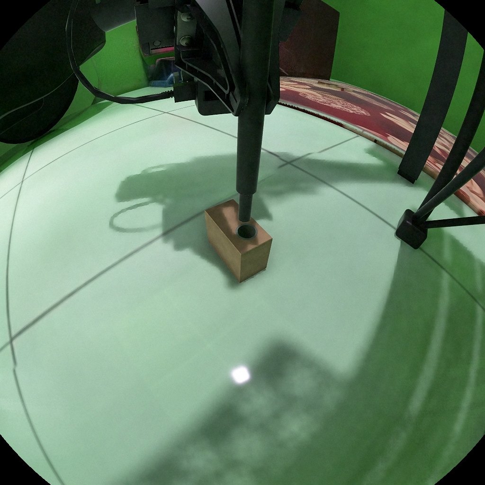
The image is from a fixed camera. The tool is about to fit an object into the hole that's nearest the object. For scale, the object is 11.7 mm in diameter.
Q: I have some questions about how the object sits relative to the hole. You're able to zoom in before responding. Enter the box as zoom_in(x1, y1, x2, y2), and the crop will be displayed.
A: zoom_in(190, 160, 300, 270)
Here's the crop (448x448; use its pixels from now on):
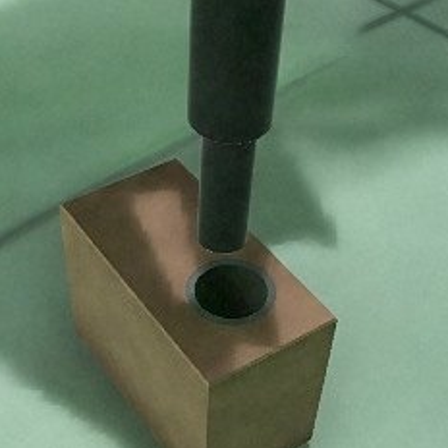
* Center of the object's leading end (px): [222, 239]
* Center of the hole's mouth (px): [231, 290]
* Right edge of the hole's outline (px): [268, 293]
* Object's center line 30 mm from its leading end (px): [233, 75]
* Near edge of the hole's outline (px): [229, 318]
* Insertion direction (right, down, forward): [-0.03, 0.64, 0.77]
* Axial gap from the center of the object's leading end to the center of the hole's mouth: 15.6 mm
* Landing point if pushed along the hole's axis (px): [218, 307]
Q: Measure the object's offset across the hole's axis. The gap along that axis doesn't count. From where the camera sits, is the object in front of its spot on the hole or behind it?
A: in front
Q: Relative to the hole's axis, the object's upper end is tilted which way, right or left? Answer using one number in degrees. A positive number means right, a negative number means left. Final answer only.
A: 1
